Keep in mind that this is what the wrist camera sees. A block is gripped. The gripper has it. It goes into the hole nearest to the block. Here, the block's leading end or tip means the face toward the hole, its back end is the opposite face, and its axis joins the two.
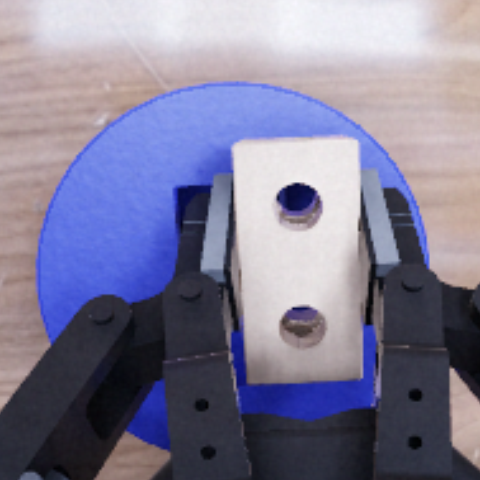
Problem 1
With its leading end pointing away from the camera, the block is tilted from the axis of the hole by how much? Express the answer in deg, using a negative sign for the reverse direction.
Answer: +3
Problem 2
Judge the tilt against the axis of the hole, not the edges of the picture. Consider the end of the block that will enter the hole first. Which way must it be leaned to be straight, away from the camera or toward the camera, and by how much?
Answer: Toward the camera, 3°
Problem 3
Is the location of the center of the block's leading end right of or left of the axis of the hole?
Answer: Right
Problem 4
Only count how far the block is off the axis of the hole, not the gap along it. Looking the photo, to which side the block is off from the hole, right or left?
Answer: Right
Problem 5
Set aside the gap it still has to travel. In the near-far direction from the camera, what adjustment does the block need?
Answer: Move it farther from the camera.
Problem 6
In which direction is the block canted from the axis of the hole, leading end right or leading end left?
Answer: Right
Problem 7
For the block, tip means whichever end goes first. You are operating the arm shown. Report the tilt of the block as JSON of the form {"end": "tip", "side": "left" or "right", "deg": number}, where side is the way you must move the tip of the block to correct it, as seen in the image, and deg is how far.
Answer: {"end": "tip", "side": "left", "deg": 7}
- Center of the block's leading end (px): (297, 242)
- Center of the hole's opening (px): (236, 289)
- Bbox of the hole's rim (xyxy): [172, 179, 295, 389]
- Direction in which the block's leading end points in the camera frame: [-0.06, -0.11, 0.99]
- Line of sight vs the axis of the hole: 17°
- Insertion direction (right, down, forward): [-0.19, -0.11, 0.98]
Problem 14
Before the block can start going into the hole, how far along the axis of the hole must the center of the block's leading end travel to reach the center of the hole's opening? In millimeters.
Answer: Hard to tell from this far: about 0 to 18 mm. A closer look would settle it.
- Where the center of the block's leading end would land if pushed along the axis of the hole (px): (295, 240)
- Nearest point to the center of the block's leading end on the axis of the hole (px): (236, 293)
